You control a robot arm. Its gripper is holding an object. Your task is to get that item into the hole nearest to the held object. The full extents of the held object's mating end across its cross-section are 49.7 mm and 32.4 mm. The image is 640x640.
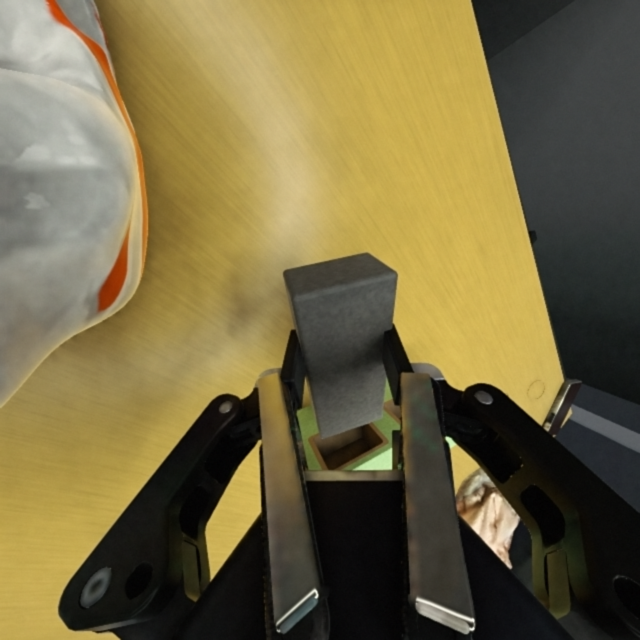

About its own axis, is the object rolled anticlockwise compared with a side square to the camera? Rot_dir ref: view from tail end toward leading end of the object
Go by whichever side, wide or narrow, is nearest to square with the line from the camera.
Yes

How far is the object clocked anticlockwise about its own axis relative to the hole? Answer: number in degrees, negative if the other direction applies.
-11

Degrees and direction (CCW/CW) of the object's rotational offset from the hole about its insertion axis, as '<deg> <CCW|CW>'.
11 CW

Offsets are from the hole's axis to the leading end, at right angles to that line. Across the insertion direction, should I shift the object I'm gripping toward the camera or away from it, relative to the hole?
I should shift it toward the camera.

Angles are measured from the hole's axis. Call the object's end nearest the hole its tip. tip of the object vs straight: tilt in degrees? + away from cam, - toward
+15°
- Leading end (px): (345, 411)
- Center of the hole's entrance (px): (347, 440)
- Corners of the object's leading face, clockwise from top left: (311, 403), (365, 386), (383, 419), (321, 440)
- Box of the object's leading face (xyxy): [311, 386, 383, 440]
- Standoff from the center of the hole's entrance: 2.86 cm
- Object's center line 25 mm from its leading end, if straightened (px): (343, 385)
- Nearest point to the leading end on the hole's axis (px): (345, 413)
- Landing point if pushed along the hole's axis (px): (347, 437)
